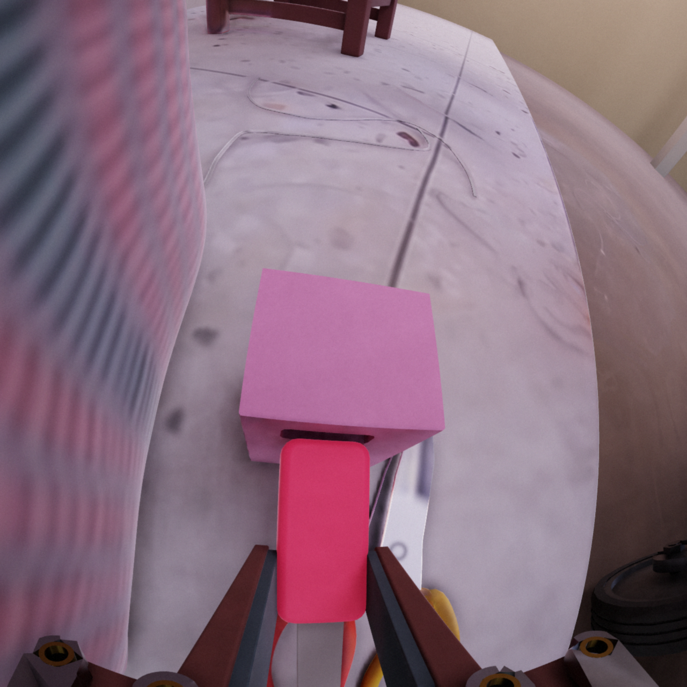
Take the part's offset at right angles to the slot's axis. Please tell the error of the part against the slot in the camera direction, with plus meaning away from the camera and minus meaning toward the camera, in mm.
-2 mm

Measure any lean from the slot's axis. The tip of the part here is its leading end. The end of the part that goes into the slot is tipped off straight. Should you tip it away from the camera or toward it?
away

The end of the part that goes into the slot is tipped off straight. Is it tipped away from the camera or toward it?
toward
